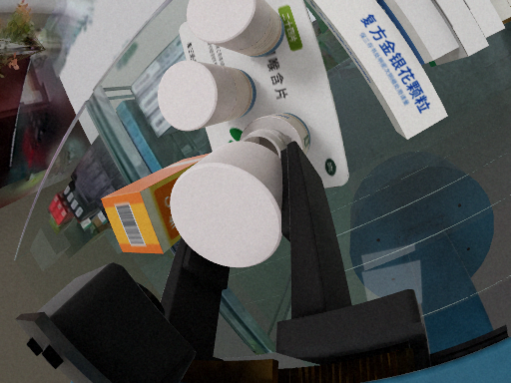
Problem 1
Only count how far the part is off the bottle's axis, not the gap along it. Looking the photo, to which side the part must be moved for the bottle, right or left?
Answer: Left
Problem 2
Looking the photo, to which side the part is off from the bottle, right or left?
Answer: Right
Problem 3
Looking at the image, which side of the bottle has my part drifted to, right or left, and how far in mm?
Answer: Right, 6.2 mm
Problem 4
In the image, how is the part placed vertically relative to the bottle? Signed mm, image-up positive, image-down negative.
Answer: -4.3 mm
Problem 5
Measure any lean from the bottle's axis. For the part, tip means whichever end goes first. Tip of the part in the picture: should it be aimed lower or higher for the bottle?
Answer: lower
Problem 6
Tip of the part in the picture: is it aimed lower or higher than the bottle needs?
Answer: higher
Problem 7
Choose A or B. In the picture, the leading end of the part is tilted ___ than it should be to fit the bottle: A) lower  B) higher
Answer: B
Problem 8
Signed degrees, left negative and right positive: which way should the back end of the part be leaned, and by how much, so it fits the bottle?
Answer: -3°
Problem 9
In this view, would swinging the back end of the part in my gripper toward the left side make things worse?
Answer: No
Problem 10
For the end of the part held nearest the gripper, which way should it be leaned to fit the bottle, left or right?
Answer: left
